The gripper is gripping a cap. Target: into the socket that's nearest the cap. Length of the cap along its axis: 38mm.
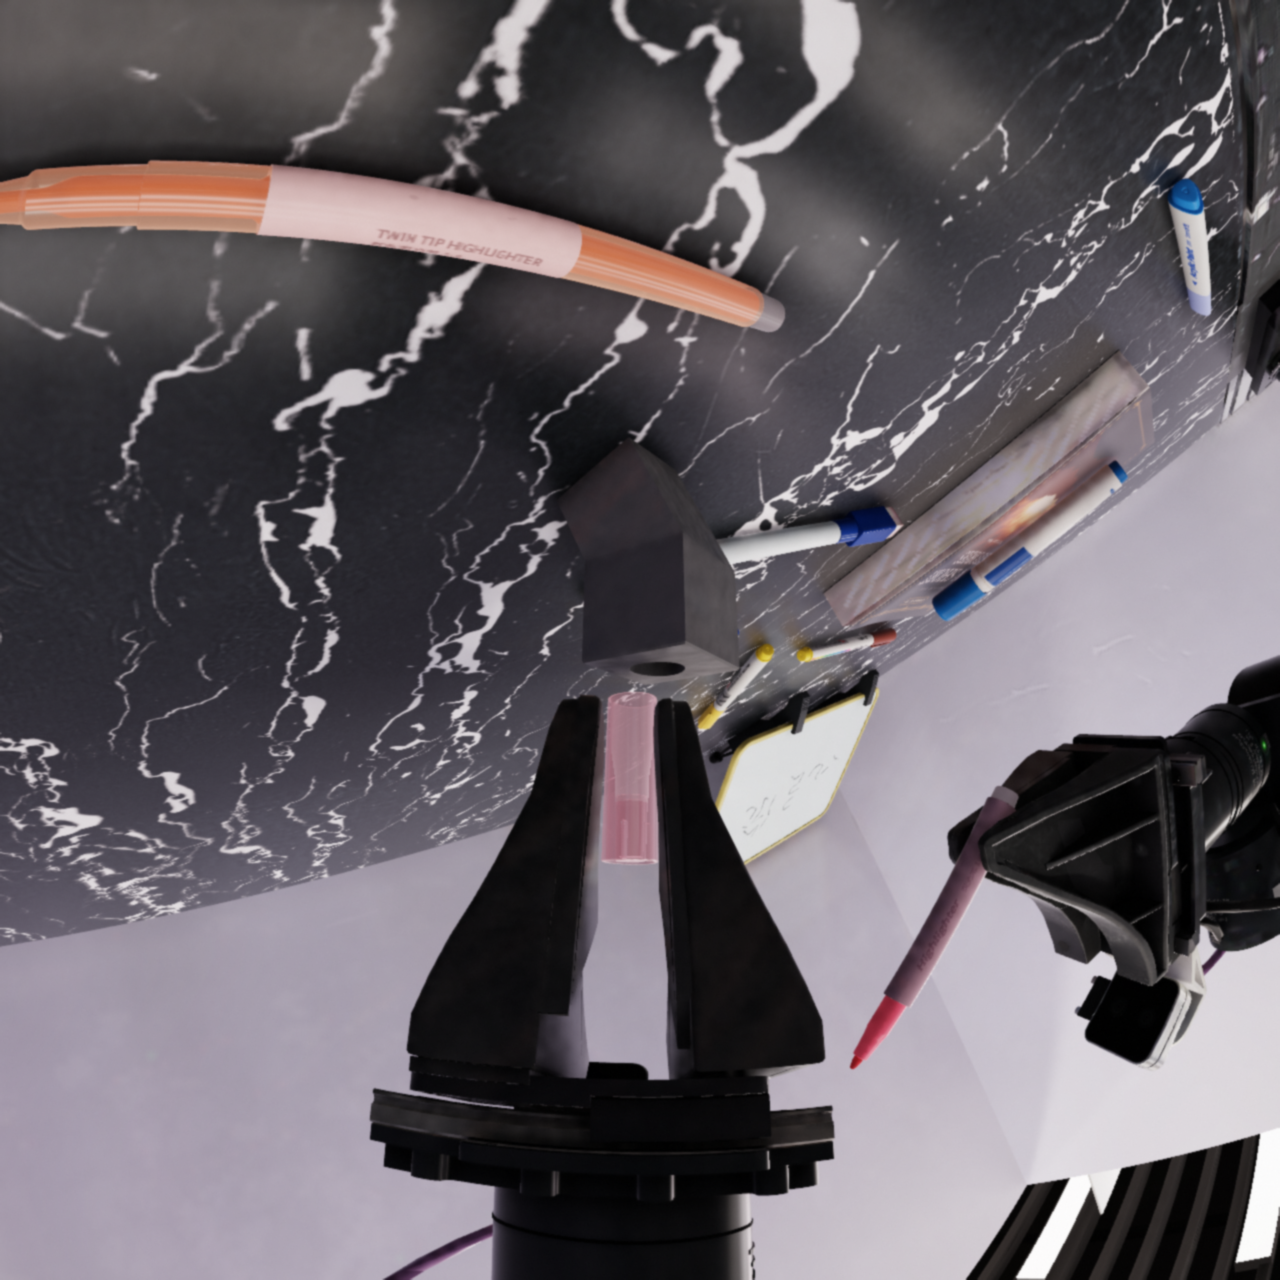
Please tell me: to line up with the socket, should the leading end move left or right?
right

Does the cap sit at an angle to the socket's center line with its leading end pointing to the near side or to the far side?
far side

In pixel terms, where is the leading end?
(633, 699)

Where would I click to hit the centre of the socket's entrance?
(657, 669)

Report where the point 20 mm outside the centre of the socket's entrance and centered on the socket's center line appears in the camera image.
(658, 750)

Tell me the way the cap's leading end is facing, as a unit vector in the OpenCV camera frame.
[0.01, -0.91, 0.42]

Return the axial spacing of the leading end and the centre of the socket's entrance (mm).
8.0

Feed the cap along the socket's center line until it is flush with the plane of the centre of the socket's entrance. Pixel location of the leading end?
(633, 667)

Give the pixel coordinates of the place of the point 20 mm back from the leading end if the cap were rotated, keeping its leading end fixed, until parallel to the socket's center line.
(633, 783)
